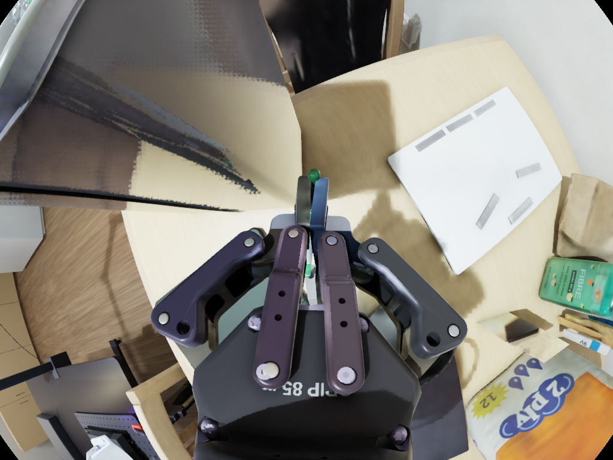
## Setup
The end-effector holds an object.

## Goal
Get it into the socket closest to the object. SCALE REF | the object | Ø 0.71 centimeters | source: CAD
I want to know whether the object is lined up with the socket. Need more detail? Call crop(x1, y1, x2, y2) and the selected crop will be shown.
crop(250, 230, 350, 330)
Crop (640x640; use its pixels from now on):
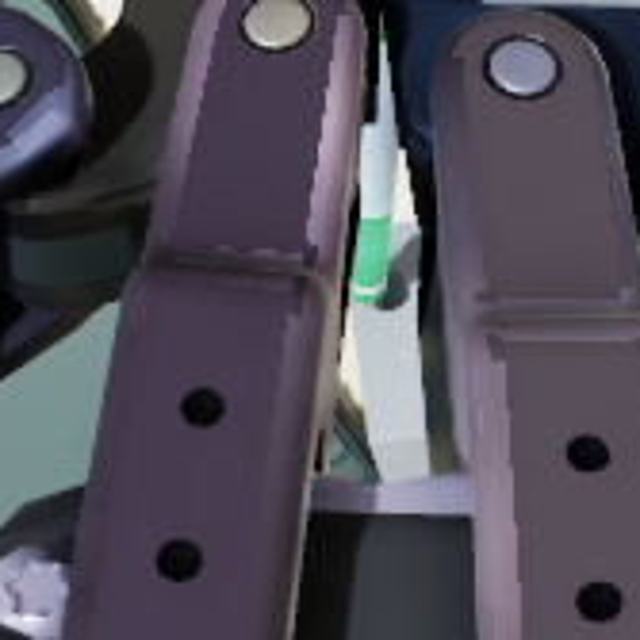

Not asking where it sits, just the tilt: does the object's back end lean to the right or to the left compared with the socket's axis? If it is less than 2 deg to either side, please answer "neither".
Right

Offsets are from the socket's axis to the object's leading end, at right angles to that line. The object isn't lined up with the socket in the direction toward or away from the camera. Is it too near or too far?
Too near

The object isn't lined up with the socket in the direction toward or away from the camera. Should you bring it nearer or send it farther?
Farther

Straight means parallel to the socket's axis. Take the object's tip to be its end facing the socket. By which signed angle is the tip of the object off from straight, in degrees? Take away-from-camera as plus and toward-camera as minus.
+7°

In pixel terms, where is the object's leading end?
[364, 305]

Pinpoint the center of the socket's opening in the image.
[388, 290]

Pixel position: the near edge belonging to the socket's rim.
[393, 310]

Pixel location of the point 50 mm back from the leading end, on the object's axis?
[370, 212]

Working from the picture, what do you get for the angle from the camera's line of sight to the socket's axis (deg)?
24 deg

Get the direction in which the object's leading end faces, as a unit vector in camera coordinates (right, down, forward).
[-0.02, 0.47, 0.88]

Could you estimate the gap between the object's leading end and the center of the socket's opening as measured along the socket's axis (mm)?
3 mm

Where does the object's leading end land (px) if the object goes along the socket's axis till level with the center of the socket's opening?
[366, 311]

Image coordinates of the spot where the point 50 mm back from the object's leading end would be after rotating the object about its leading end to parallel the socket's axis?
[329, 184]

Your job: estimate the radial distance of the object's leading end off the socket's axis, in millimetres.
6 mm
